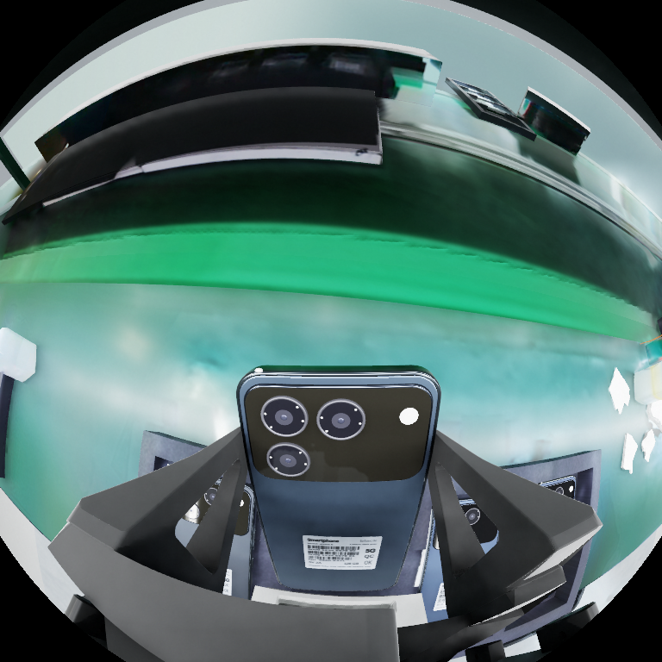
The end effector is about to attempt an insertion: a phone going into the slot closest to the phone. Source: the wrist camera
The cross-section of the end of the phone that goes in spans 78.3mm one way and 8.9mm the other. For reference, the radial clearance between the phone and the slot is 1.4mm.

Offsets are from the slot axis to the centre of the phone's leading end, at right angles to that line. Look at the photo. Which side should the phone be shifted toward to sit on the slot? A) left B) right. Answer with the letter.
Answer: B
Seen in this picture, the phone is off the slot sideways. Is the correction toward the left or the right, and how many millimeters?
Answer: Toward the right, 4.1 mm
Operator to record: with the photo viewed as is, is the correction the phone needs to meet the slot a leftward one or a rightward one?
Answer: Rightward
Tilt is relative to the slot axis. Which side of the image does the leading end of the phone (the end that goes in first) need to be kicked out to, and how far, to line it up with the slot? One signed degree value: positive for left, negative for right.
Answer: 6.9°
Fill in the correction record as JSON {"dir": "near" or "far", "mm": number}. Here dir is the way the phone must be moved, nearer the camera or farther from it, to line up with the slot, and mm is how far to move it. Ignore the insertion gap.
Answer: {"dir": "near", "mm": 13.8}
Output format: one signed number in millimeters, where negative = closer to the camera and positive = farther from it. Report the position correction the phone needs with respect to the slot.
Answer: -13.8
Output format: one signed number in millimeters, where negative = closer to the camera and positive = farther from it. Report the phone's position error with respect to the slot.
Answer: 13.8
